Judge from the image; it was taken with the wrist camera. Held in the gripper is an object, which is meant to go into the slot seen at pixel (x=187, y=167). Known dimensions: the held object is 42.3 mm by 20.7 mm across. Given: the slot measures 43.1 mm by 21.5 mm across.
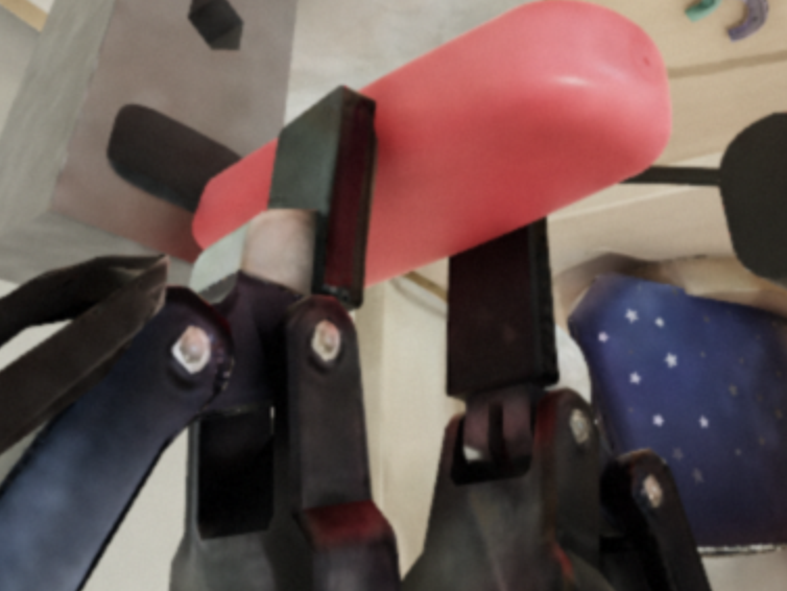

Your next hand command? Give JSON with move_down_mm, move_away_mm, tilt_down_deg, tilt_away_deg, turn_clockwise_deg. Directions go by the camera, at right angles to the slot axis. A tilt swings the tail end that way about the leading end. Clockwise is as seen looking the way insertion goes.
{"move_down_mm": -24.8, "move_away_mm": -5.9, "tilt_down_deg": 4, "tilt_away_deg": 12, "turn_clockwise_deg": -7}
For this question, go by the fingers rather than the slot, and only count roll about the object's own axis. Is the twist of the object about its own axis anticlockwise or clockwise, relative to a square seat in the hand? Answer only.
Clockwise
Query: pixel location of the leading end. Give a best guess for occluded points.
[274, 240]
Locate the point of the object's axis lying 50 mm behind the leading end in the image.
[406, 174]
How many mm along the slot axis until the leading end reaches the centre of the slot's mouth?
11.7 mm
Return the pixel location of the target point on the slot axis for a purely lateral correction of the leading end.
[218, 151]
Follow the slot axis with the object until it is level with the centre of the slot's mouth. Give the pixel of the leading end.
[241, 252]
